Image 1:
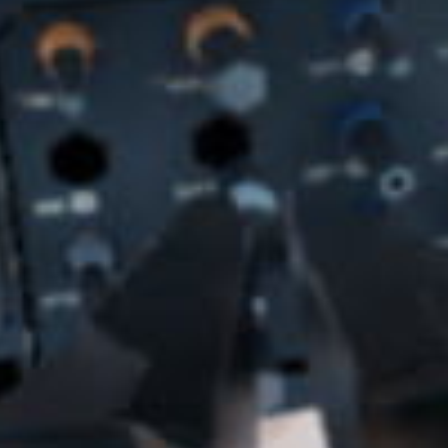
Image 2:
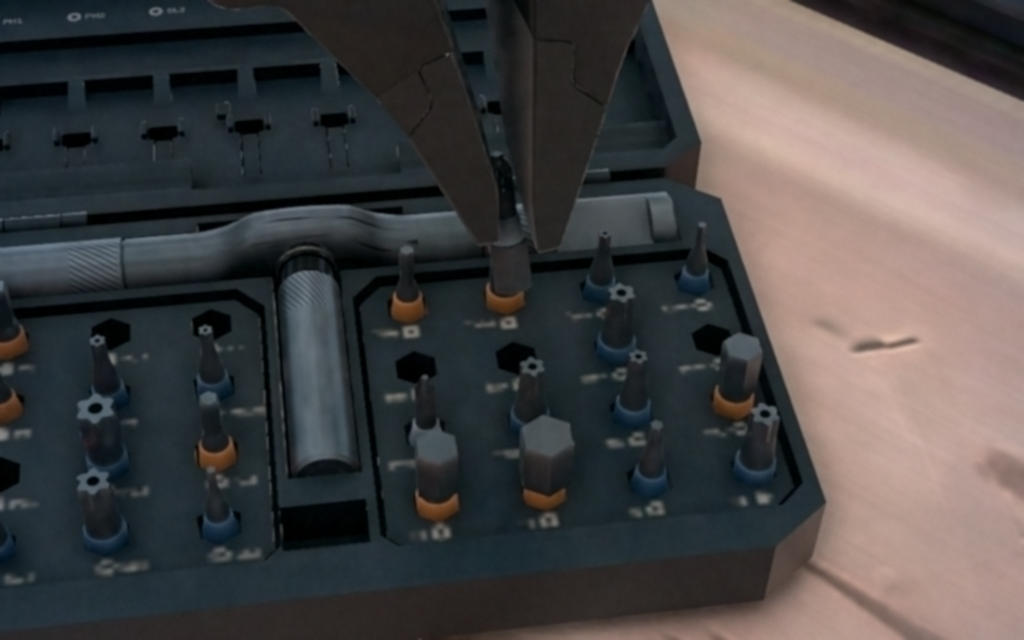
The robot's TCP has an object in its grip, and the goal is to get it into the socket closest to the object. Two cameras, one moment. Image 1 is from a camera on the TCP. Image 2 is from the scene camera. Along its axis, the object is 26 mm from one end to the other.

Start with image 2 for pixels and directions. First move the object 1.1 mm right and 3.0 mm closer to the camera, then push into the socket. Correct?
Not yet. Tilt the object's rear end 8° right and 14° closer to the camera, pivoting on its leading end. Then make that move, and push it straight in.
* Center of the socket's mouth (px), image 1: (222, 143)
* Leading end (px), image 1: (240, 184)
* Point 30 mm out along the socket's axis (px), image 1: (275, 284)
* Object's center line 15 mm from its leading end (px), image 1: (253, 228)
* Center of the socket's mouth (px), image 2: (516, 358)
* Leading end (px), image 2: (512, 285)
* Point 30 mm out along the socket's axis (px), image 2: (521, 235)
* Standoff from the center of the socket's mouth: 15.2 mm
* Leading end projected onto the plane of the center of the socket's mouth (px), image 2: (510, 345)
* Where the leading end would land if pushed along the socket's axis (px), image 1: (216, 121)
